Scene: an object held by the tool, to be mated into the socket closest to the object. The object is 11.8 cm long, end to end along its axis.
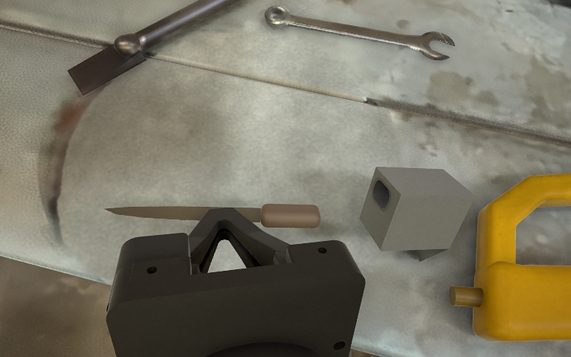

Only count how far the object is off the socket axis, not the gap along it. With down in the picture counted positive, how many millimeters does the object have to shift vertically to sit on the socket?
-12.4 mm
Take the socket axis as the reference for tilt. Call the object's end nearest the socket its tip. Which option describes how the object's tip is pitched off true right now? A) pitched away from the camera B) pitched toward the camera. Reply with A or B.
B
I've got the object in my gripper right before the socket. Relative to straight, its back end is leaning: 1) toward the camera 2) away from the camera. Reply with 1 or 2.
2
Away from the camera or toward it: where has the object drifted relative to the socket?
Away from it
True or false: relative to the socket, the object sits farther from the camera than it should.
True
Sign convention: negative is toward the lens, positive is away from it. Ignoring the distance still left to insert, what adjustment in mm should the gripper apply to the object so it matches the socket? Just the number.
-15.7
